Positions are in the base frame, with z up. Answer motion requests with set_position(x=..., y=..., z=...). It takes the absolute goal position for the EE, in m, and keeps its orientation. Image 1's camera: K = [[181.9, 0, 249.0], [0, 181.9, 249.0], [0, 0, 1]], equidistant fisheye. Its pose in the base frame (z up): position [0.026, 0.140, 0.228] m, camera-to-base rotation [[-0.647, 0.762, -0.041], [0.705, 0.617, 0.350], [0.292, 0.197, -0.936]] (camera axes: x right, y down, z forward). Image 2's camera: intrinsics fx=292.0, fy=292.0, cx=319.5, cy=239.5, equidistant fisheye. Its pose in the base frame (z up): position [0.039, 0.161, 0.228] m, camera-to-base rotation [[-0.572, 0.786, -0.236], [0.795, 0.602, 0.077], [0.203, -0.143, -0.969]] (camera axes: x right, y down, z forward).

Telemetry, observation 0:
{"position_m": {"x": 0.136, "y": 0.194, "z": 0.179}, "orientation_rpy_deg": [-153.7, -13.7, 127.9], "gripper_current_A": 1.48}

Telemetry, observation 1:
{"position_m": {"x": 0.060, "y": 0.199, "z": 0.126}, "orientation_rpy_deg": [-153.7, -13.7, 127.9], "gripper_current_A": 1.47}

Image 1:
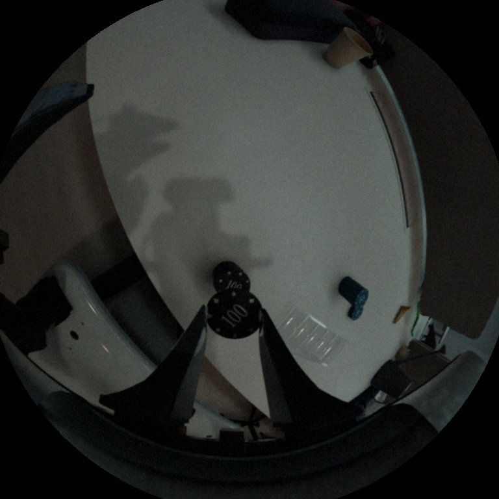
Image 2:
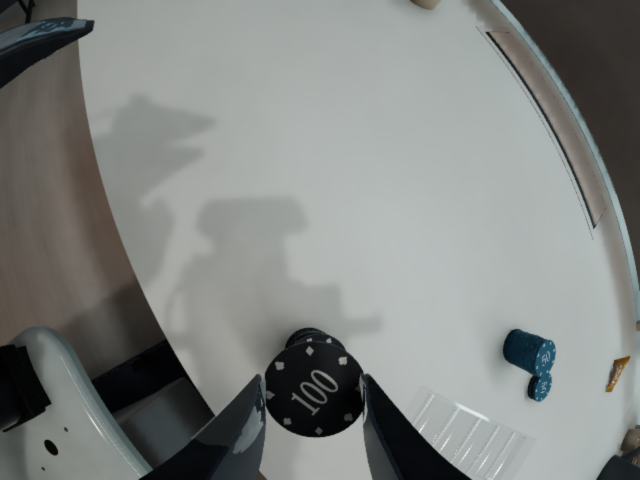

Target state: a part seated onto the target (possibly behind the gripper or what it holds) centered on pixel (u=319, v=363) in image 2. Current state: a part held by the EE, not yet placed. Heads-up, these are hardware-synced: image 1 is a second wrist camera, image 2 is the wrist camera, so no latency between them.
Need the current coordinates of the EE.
{"x": 0.060, "y": 0.199, "z": 0.126}
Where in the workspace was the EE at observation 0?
{"x": 0.136, "y": 0.194, "z": 0.179}
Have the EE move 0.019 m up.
set_position(x=0.060, y=0.199, z=0.145)
